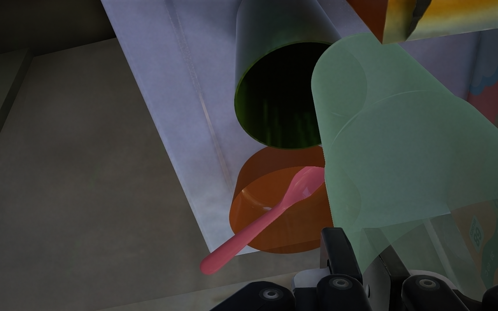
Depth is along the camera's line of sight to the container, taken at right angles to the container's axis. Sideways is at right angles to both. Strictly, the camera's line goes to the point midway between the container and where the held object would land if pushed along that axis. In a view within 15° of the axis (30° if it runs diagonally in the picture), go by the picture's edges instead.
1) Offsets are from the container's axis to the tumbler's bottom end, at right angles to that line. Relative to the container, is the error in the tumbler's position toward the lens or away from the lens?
Toward the lens
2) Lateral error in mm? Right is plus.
34.3 mm
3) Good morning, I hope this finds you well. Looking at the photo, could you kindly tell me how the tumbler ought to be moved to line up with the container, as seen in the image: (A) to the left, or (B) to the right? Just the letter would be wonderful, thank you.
A
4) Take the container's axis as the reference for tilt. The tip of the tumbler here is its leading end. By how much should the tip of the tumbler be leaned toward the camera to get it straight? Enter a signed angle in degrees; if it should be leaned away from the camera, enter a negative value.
7°
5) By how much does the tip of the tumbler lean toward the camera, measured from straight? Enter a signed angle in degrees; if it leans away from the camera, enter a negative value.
-7°
